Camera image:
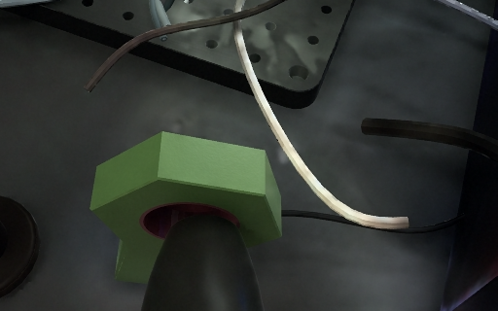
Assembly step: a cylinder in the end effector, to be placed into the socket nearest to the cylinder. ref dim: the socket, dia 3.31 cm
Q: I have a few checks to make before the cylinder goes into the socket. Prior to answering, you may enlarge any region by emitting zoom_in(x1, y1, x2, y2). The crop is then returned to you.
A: zoom_in(100, 101, 310, 311)
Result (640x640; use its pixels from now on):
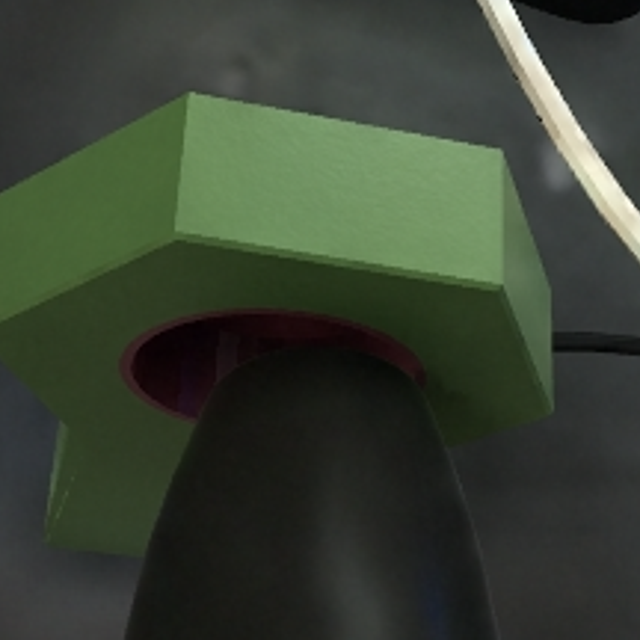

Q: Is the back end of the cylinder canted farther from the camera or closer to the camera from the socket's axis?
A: closer

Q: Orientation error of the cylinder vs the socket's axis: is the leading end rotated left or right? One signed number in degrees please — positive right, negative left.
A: -1

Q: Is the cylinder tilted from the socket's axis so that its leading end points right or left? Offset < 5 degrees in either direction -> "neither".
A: neither

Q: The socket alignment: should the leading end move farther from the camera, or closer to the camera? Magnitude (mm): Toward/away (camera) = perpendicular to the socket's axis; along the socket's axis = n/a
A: 2.2 mm farther

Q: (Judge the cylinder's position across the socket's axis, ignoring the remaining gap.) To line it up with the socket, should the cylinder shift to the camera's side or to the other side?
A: the other side

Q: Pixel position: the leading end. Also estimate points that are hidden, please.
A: (317, 403)

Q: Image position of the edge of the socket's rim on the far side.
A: (271, 431)

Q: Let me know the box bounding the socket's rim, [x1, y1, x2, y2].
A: [131, 314, 413, 431]

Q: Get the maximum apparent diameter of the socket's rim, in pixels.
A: 282

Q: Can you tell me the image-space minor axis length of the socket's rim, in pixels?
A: 117

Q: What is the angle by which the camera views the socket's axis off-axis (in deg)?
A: 66

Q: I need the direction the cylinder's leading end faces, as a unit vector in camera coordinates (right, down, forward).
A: [-0.03, -0.74, 0.67]

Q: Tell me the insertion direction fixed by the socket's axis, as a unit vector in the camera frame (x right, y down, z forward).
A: [0.01, -0.86, 0.51]

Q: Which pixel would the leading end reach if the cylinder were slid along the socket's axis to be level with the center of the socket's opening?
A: (318, 371)
